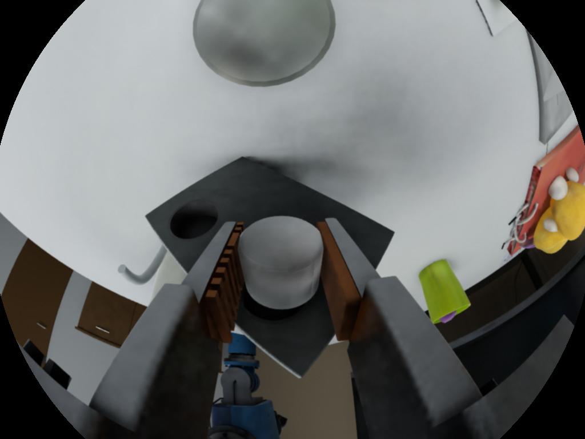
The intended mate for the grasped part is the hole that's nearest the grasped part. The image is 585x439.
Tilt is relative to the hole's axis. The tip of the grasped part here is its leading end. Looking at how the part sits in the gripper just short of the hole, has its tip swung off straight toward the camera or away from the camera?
Its tip has swung 13° toward the camera.
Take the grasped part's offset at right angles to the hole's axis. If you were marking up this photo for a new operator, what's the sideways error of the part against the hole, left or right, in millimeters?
Right, 3.3 mm
